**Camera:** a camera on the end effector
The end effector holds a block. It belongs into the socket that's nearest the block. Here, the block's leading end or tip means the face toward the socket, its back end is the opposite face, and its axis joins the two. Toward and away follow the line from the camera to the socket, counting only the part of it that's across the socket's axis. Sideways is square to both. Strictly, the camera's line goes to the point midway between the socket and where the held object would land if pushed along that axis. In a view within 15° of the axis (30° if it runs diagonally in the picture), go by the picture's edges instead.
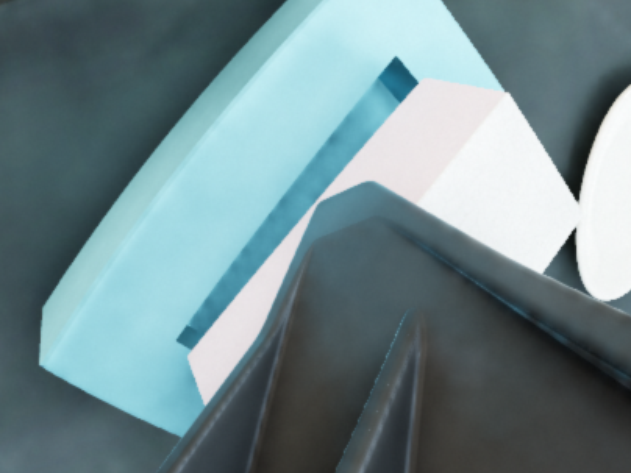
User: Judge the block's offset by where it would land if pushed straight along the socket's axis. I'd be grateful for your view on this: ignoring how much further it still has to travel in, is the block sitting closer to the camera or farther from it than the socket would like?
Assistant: farther

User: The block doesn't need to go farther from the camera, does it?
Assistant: No, it doesn't.

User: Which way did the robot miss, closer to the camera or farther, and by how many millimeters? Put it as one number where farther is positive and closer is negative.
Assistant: +2.1 mm

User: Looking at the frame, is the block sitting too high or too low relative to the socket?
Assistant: Too low

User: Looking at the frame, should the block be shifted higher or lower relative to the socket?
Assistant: Higher

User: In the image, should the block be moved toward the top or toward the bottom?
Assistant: Top

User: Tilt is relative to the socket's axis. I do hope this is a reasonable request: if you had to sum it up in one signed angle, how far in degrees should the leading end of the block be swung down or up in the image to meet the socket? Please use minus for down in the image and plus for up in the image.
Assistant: -5°

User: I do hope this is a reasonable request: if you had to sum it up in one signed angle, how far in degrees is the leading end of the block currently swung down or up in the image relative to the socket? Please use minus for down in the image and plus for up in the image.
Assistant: +5°

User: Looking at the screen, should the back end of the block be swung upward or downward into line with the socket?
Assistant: upward
